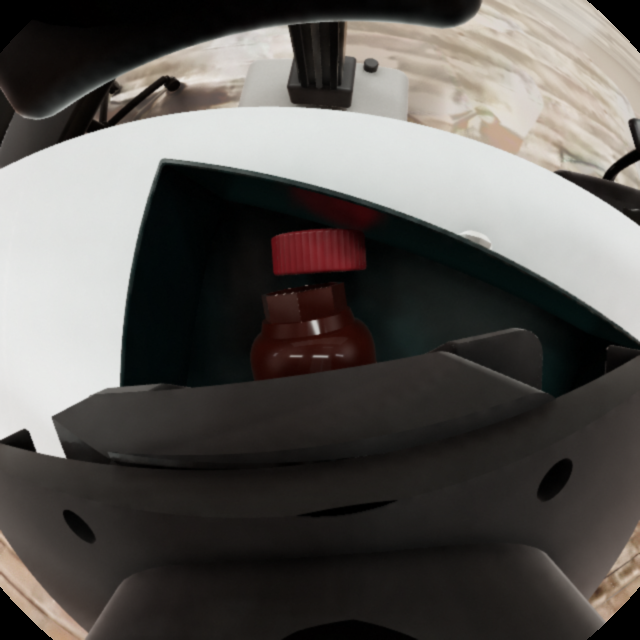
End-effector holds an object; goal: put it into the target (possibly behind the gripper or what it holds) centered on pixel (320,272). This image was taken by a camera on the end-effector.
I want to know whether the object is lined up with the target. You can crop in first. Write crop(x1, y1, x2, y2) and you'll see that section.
crop(180, 220, 400, 440)
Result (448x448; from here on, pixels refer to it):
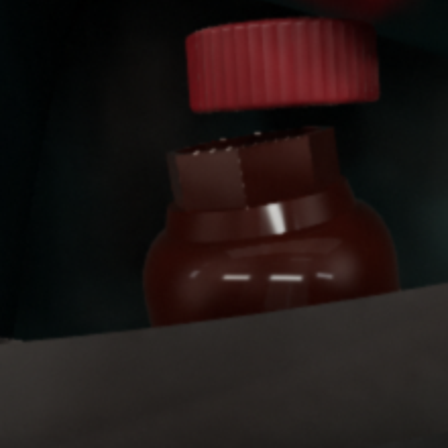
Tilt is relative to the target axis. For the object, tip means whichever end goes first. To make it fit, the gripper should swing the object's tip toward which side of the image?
Right
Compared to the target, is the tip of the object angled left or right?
Left.
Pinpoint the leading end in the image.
(247, 139)
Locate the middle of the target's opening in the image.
(285, 106)
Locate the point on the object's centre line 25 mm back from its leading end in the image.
(270, 279)
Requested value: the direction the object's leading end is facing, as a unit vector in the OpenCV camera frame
[-0.15, -0.97, -0.18]
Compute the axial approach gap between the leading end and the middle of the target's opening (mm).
5.0 mm
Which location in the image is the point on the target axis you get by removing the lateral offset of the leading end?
(287, 133)
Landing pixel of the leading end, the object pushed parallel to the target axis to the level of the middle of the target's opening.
(245, 109)
